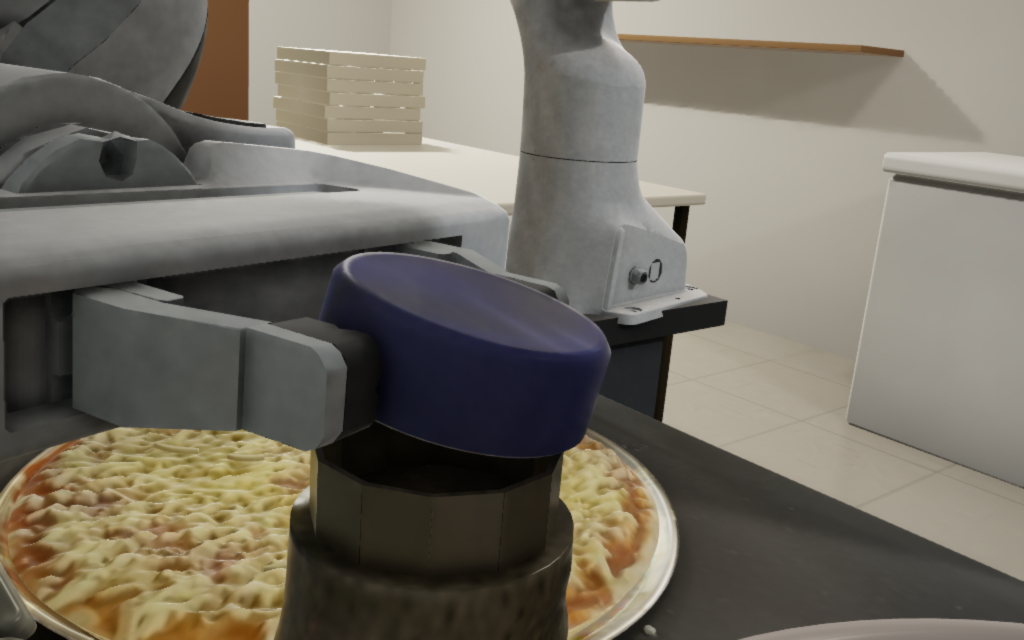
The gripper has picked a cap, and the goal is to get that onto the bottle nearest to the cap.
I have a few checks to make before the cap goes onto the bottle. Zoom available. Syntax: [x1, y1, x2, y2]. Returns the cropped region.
[220, 160, 690, 630]
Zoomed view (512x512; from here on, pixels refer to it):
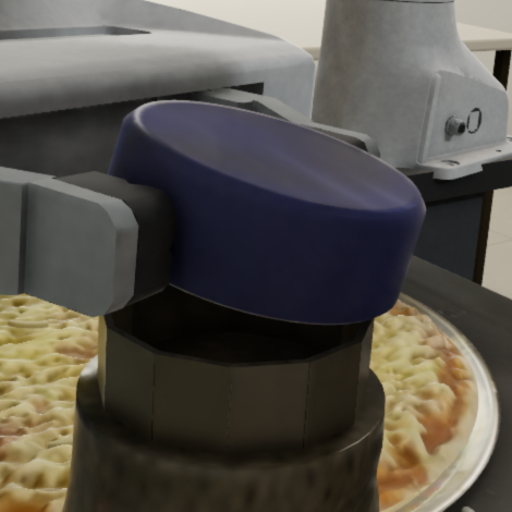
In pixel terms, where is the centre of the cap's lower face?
[249, 252]
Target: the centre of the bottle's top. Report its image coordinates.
[238, 305]
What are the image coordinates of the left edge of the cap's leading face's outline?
[97, 211]
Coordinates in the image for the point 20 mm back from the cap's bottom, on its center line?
[280, 151]
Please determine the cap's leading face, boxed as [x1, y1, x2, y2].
[96, 190, 395, 328]
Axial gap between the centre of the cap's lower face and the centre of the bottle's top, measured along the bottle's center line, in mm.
10 mm
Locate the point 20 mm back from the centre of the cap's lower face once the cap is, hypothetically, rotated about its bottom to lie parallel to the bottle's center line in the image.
[255, 147]
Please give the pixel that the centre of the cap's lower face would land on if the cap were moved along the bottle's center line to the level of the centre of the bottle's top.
[246, 302]
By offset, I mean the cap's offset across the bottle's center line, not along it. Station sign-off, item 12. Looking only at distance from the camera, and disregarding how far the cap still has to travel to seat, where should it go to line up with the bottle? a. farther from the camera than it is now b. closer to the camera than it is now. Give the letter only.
b
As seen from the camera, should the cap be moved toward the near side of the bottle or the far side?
near
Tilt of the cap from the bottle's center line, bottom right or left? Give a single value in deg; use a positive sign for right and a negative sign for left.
-13
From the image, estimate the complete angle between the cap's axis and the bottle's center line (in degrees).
13°
